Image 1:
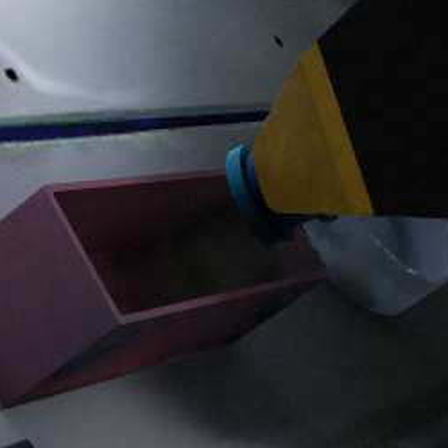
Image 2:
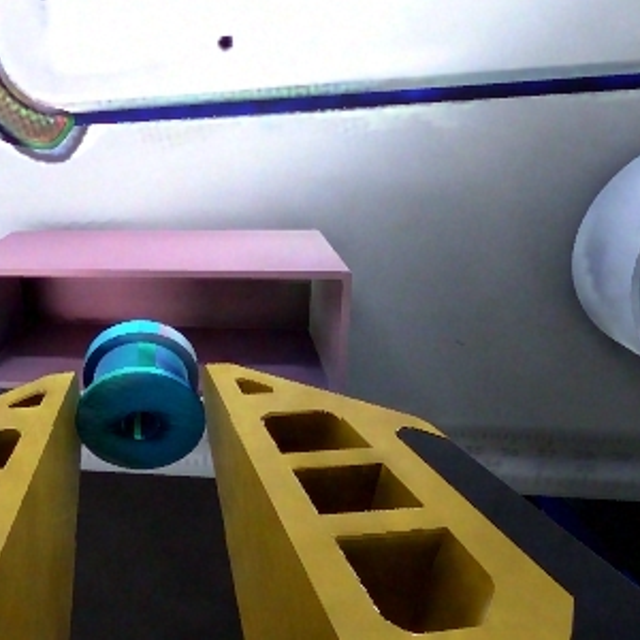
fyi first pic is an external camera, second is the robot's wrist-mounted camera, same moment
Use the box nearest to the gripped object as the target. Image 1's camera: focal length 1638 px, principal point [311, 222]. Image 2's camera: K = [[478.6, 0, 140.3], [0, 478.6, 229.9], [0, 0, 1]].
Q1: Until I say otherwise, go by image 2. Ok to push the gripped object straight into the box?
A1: Not yet. Tilt the gripped object's rear end 10 degrees to the left and 6 degrees nearer to the camera, pivoting on its leading end. Then slide it straight in.
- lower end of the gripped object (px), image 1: [254, 199]
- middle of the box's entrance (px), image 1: [202, 235]
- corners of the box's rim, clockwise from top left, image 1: [50, 191], [266, 170], [325, 270], [120, 316]
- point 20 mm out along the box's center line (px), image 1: [266, 187]
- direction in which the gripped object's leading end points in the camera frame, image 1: [-0.86, 0.40, 0.33]
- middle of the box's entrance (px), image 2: [142, 334]
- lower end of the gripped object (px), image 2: [141, 368]
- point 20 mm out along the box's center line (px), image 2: [127, 380]
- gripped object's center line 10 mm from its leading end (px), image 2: [140, 402]
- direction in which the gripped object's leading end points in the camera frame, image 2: [0.01, -0.40, 0.91]
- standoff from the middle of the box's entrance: 14.9 mm
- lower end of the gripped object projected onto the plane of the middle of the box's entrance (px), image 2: [150, 334]
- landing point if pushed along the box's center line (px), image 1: [207, 234]
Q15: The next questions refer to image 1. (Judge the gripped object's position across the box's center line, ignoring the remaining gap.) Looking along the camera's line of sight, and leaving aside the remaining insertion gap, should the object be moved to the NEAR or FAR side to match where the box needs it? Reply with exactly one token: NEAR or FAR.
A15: NEAR
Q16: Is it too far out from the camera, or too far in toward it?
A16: Too far out from the camera, 2.0 mm.
